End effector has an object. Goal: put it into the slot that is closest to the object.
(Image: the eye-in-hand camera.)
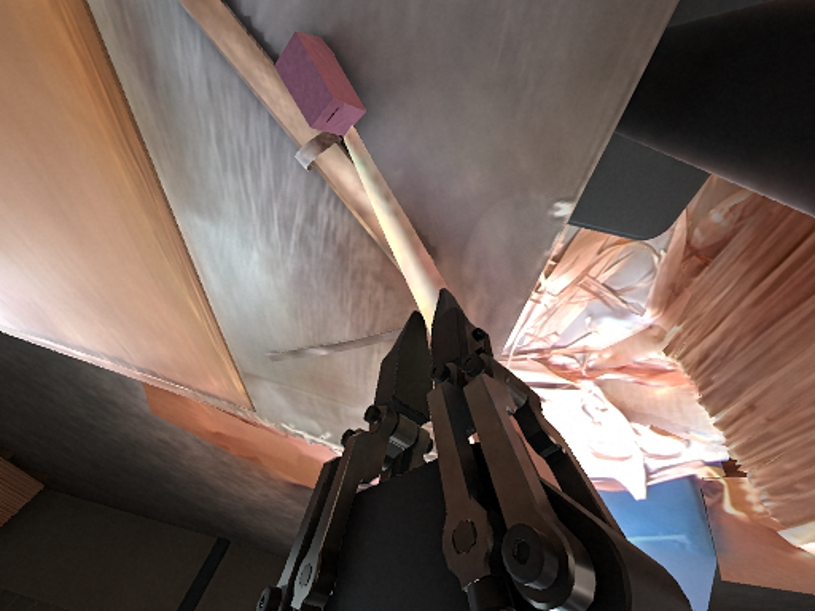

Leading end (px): (347, 131)
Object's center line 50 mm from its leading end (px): (368, 173)
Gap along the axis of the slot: 14.4 mm
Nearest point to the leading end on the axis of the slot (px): (342, 132)
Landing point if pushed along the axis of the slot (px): (337, 114)
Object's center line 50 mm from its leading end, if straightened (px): (381, 189)
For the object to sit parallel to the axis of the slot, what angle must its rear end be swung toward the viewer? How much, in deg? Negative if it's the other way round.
-30
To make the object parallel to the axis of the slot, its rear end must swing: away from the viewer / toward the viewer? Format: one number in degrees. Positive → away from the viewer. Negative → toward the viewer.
30
